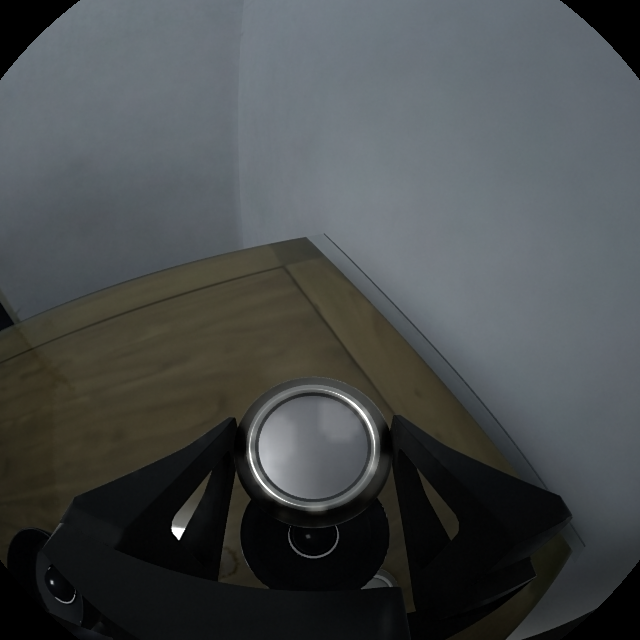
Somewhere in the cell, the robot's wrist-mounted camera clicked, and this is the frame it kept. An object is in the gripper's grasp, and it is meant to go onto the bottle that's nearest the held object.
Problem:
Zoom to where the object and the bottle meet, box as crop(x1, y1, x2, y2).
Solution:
crop(130, 250, 520, 640)
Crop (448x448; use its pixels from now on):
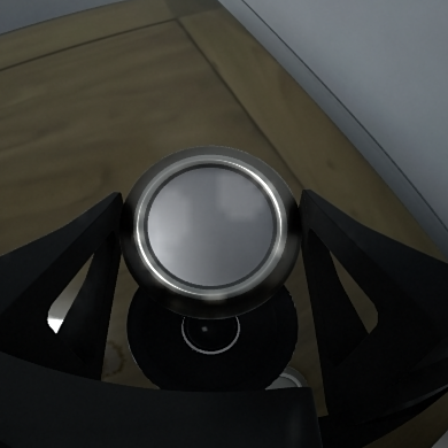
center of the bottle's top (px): (213, 327)
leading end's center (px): (210, 231)
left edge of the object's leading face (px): (122, 225)
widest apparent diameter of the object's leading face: 177 px
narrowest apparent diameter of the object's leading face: 166 px
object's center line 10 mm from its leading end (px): (210, 225)
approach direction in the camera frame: [-0.09, 0.70, 0.71]
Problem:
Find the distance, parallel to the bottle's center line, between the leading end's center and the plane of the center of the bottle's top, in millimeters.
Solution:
Unclear from nearly end-on: roughly 0 to 8 mm. A side view would settle it.
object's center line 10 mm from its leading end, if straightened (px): (212, 222)
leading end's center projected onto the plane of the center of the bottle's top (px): (209, 236)
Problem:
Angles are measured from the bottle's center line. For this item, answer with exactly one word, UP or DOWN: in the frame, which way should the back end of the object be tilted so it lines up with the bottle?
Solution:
UP
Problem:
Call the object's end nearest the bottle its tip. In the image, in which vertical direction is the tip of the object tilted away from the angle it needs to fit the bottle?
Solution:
Up
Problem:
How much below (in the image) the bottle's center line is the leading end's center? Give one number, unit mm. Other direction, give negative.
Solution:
-34.7
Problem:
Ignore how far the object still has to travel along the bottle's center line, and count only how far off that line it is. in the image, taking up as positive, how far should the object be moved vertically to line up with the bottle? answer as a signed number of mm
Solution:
-34.7 mm
